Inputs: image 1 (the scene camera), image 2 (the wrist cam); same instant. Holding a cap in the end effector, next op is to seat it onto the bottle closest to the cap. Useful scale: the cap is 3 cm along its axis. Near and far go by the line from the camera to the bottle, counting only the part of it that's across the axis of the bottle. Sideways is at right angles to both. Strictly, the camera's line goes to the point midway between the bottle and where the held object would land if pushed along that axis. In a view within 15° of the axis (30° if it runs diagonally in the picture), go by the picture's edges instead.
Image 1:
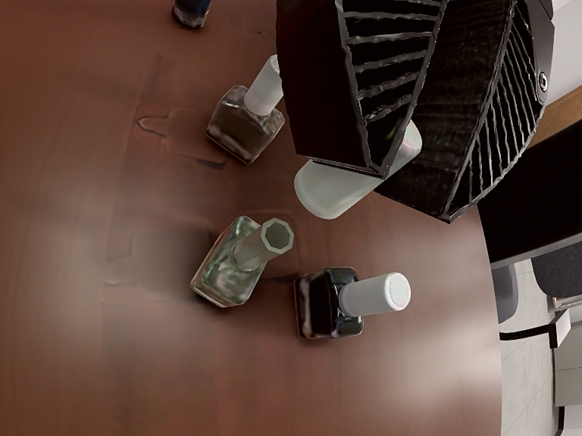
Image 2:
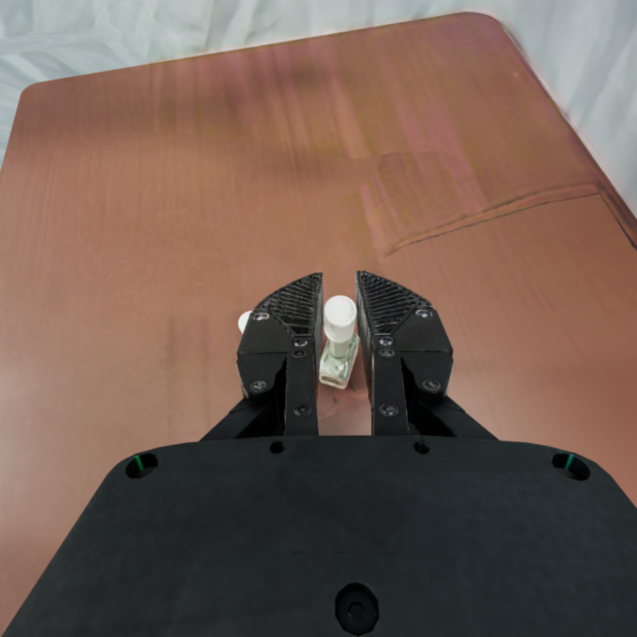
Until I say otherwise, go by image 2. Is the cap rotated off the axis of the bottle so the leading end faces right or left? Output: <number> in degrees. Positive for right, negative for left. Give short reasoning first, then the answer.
Leading end at (338, 328)
30 mm back along its center line: (340, 310)
If it were straight, that would be at (339, 303)
The difference has a component of 1.0 px right
At about 2.14 px/mm, that's 1.0 / 2.14 = 0.5 mm
Its tail end leans asin(0.5 / 30) = 1° that way, so its leading end points left
=> -1
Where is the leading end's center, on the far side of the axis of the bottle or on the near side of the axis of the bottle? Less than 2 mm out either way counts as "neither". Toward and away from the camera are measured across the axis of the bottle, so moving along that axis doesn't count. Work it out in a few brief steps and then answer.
Image 2: leading end at (338, 328), bottle at (338, 334)
Image 1: leading end at (320, 192), bottle at (277, 235)
Let g be the gap along the axis, d the offset away from image 2's camera, and s the offset to the right in image 2
s ≈ 0.0 mm
In image 2 it looks 3.6 mm out along the axis: 0.38 g + 0.93 d = 3.6
In image 1 it looks 15.9 mm out along the axis: 0.53 g - 0.62 d - 0.58 s = 15.9
Solving: g = 23.4 mm, d = -5.7 mm
=> Near side
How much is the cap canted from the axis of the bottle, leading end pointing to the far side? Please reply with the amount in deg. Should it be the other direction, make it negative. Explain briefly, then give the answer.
If it were straight, the cap would be seen about 23° from end-on
It's seen about 16° from end-on
Its tail end leans 23 - 16 = 7° to the near side, so its leading end points to the far side
=> 7
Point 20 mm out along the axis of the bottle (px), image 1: (311, 214)
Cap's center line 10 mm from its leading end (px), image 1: (342, 172)
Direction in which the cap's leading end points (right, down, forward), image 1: [-0.49, 0.44, 0.75]
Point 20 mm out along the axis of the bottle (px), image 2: (339, 321)
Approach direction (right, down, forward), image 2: [0.05, 0.42, 0.91]
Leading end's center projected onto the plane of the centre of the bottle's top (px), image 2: (338, 343)
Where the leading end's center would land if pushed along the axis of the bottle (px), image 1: (280, 220)
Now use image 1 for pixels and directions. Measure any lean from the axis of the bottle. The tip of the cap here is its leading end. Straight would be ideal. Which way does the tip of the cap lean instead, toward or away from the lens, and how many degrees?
Toward the lens, 5°
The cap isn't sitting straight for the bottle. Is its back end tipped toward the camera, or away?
Away
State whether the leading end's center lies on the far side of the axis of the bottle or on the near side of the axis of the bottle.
Far side
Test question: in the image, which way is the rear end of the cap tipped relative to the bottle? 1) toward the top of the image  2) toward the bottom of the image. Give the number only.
1
